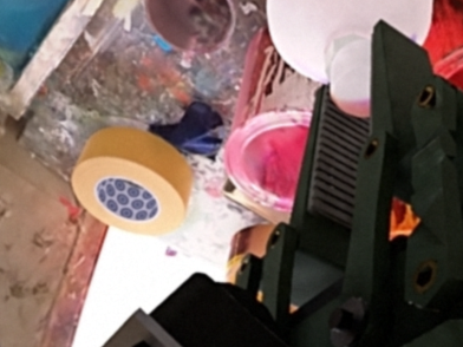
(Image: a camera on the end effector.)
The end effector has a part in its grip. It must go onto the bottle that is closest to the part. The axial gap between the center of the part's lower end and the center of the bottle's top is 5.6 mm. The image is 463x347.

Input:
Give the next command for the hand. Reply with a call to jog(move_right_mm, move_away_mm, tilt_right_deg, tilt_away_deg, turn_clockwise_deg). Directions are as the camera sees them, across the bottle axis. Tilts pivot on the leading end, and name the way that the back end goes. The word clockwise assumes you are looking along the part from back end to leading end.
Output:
jog(-5.6, 6.1, 2, 1, 0)
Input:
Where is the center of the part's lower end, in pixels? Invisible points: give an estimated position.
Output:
(366, 67)
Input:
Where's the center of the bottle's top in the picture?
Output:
(352, 72)
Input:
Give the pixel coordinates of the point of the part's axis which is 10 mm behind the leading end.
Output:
(367, 82)
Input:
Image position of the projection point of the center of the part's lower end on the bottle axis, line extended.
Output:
(353, 81)
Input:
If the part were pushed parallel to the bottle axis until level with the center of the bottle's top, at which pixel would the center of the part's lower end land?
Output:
(365, 59)
